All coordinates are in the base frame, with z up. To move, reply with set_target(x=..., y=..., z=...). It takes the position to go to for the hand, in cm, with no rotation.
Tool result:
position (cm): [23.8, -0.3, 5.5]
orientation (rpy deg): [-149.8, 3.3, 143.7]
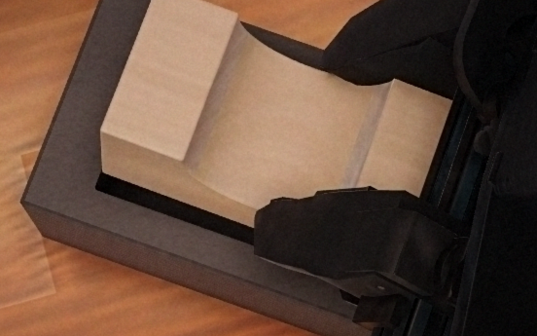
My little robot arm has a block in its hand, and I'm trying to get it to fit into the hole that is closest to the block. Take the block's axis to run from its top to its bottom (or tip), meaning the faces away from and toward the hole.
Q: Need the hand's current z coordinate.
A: 5.5
